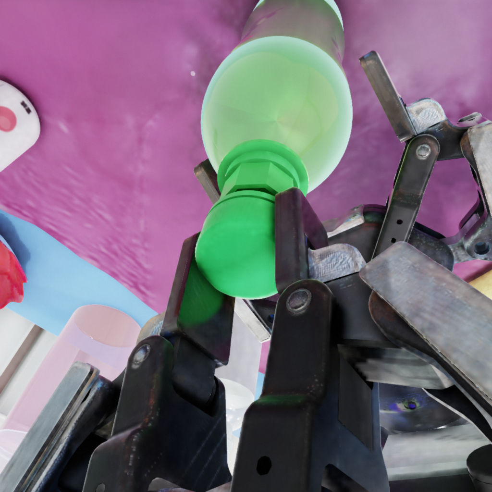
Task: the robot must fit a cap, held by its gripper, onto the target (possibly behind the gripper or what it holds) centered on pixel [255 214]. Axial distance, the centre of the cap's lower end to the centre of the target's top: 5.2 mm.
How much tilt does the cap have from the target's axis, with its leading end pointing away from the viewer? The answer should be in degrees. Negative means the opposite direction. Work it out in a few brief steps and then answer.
Leading end at (252, 231)
10 mm back along its center line: (247, 251)
If it were straight, that would be at (247, 253)
The difference has a component of 2.1 px toward the viewer
At about 2.42 px/mm, that's 2.1 / 2.42 = 0.9 mm
Its tail end leans asin(0.9 / 10) = 5° that way, so its leading end points away from the viewer
So: 5
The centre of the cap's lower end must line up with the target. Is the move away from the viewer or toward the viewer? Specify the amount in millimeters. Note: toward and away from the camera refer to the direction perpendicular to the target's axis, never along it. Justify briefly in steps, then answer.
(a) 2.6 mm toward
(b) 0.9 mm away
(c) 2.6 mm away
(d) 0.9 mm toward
Leading end at (252, 231), target at (255, 214)
Gap along the axis ≈ 5.2 mm
Pushed straight on, it lands at (254, 221)
Its miss has a component of 6.4 px away from the viewer
Scale that way ≈ 2.42 px/mm
Offset = 6.4 / 2.42 = 2.6 mm
So: a
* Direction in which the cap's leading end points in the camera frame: [0.15, -0.61, 0.78]
